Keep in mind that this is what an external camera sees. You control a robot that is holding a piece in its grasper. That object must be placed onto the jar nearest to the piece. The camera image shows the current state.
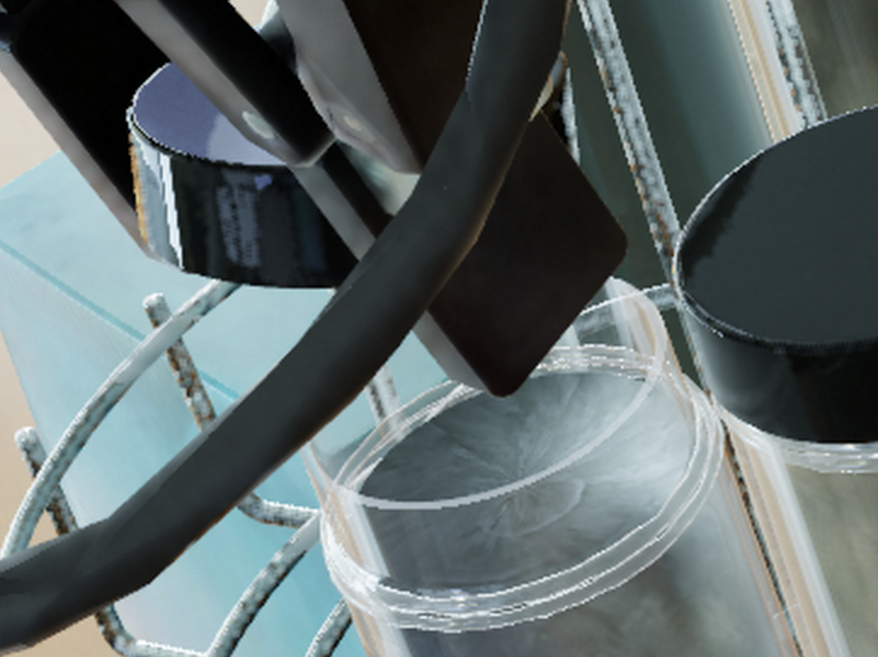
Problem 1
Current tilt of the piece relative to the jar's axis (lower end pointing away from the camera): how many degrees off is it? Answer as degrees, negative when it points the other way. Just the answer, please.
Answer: -9

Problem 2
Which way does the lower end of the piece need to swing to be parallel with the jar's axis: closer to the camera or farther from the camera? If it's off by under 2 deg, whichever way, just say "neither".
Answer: farther

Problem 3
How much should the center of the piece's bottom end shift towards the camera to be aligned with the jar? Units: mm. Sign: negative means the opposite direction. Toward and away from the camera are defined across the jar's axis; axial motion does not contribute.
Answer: -5

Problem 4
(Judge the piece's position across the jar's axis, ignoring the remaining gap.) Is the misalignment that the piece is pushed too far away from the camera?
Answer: No

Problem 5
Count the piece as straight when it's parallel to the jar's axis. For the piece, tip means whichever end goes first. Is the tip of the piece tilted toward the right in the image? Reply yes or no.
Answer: no

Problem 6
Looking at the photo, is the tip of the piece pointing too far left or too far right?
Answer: It's pointing too far left.
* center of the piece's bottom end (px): [360, 202]
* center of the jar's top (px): [481, 385]
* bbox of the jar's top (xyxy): [297, 267, 667, 508]
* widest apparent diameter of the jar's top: 386 px
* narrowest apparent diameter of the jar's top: 212 px
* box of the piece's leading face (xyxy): [140, 119, 580, 290]
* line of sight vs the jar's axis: 57 deg
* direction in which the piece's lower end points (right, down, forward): [0.10, 0.91, 0.39]
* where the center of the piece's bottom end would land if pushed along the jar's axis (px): [447, 428]
